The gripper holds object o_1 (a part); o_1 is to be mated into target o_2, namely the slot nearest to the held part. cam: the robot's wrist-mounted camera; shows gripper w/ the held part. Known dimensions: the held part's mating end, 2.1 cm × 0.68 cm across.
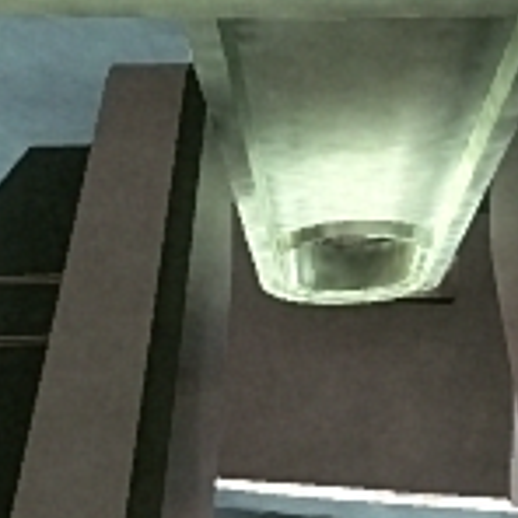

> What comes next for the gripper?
Swing the part's back end 12° to the left, pivoting on its leading end. Twist it 8° clockwise, as seen from its back end. Move the part 0.6 mm to the right and 3.5 mm toward the top of the picture. Then guide it straight in.
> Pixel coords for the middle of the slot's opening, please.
(374, 270)
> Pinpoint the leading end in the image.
(350, 275)
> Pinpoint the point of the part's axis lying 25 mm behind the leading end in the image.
(355, 219)
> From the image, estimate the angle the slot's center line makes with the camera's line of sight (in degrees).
16°
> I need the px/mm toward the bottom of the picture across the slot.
7.6
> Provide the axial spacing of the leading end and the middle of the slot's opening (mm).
12.6 mm
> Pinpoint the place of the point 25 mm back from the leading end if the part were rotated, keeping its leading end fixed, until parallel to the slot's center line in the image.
(300, 221)
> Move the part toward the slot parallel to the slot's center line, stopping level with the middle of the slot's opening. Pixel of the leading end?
(369, 296)
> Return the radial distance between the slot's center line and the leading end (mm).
3.5 mm
